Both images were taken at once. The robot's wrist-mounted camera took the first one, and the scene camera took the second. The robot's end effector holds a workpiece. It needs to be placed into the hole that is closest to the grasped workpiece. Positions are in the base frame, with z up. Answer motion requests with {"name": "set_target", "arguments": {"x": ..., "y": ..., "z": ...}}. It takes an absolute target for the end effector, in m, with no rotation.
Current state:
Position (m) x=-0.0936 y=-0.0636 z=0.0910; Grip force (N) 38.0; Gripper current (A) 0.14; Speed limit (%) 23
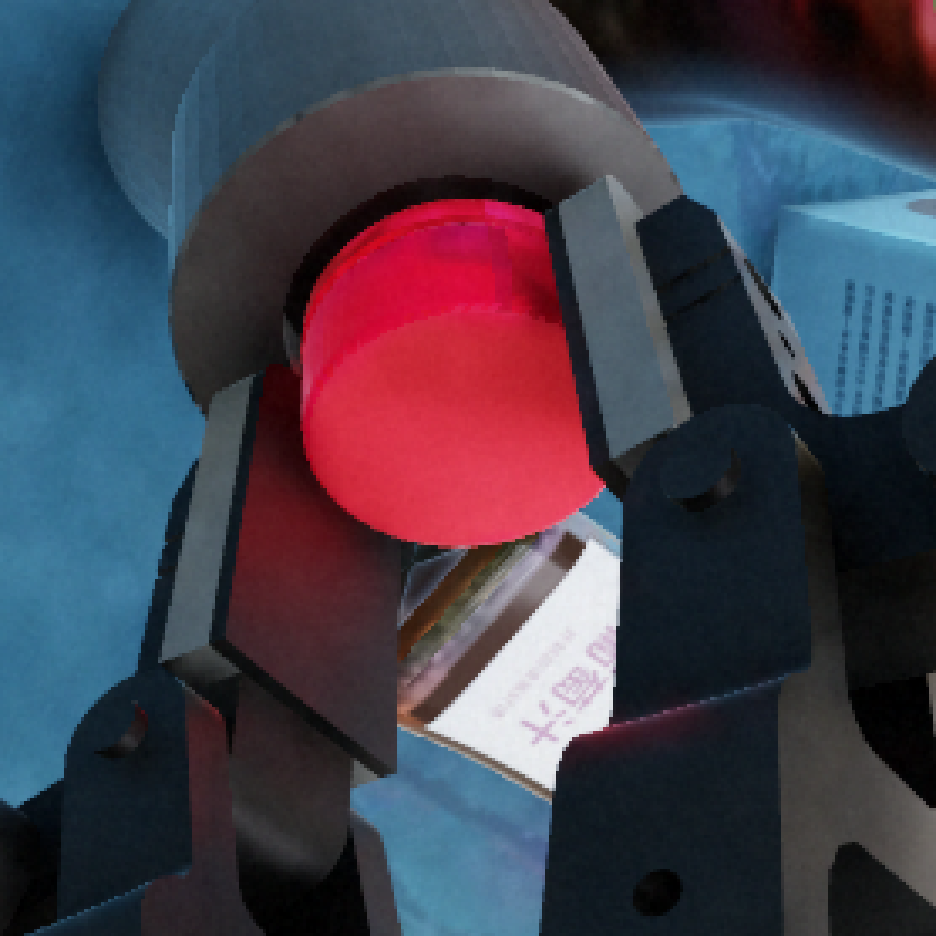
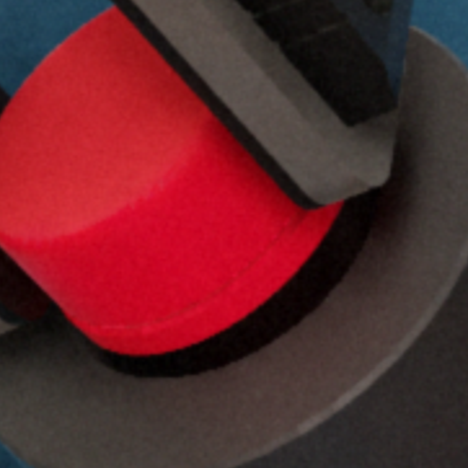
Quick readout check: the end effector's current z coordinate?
0.0910 m

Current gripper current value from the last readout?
0.14 A
